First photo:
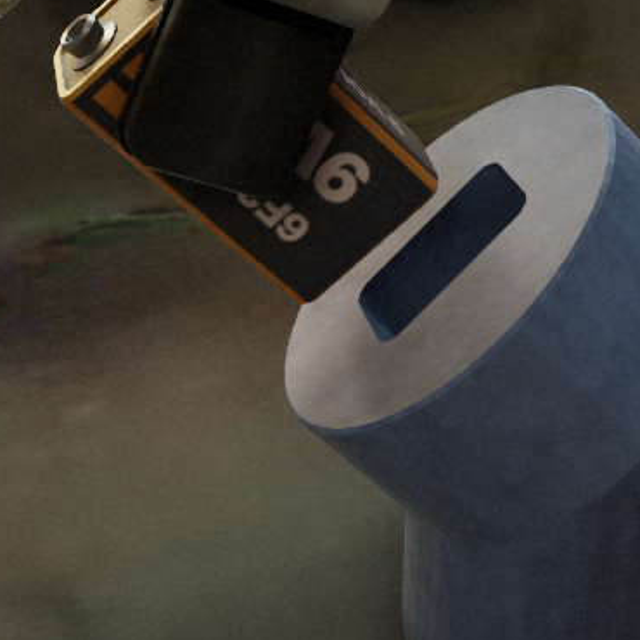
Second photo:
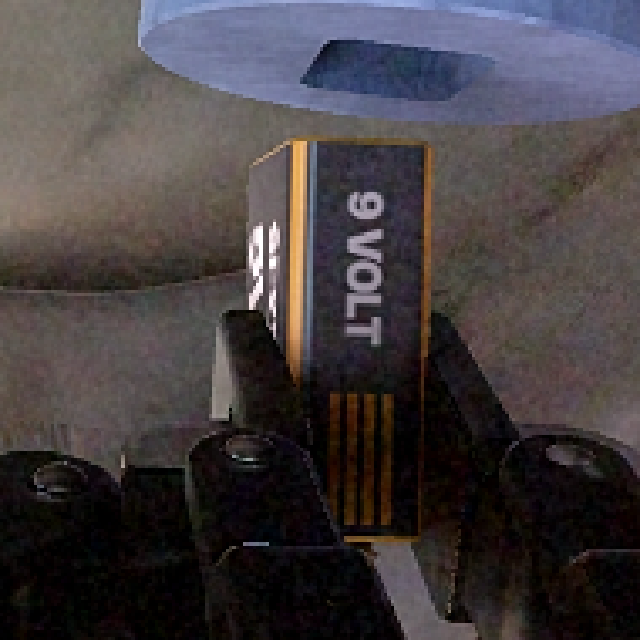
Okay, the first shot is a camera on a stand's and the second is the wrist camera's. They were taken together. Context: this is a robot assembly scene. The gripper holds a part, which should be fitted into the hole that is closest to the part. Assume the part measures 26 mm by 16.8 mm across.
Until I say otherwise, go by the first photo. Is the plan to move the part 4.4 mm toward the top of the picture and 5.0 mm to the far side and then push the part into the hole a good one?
Not yet. That move goes the wrong way. Tilt the part's back end 6.0° to the far side, pivoting on its leading end. Turn it 6.7° counterclockwise, as seen from its back end. Shift the part 4.4 mm toward the top of the picture and 5.0 mm to the near side. Then slide it straight in.
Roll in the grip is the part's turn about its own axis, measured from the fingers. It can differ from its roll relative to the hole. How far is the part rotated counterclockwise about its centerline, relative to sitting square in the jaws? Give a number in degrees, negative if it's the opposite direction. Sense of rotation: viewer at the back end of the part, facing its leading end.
-5.1
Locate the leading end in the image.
(360, 221)
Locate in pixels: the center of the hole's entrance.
(439, 250)
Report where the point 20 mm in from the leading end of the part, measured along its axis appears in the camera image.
(262, 132)
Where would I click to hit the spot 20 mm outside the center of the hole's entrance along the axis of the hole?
(339, 157)
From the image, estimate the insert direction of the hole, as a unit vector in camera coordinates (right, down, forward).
[0.67, 0.63, 0.40]
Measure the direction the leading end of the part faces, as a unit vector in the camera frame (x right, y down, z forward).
[0.63, 0.60, 0.50]
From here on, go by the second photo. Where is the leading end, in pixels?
(335, 154)
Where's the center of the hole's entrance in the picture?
(391, 73)
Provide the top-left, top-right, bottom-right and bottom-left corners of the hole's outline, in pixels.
(329, 36), (504, 57), (442, 103), (296, 85)
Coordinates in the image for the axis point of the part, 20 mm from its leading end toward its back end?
(331, 319)
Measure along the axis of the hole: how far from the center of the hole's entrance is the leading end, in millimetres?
9.4 mm
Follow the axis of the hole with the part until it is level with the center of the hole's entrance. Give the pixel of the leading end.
(345, 76)
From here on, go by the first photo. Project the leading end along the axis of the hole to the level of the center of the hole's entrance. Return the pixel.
(406, 263)
